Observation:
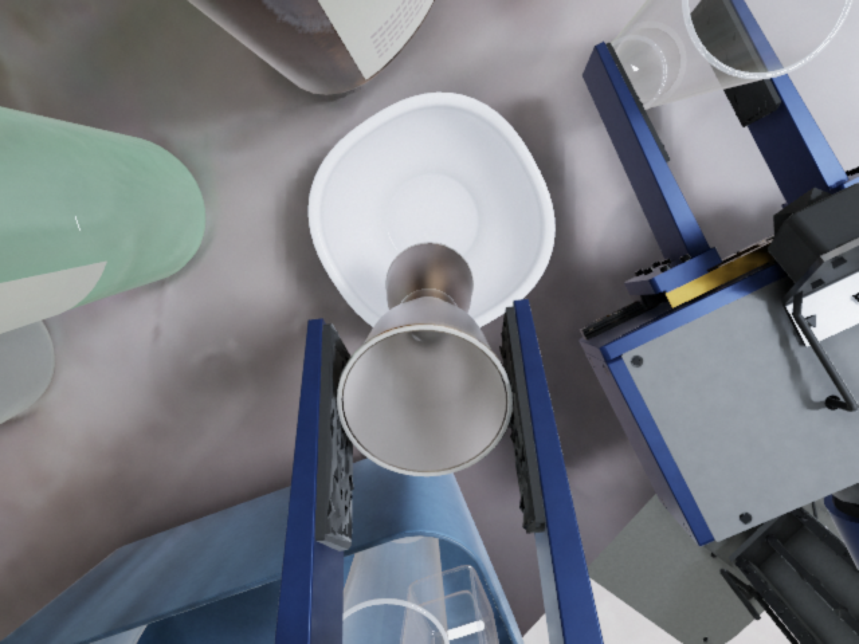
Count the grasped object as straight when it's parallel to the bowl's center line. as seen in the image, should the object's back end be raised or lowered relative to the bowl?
it should be raised.
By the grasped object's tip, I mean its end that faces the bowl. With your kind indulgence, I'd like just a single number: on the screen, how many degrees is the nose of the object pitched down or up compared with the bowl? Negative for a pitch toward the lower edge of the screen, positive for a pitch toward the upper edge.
+10°
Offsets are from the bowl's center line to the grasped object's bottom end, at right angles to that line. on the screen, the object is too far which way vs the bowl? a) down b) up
a
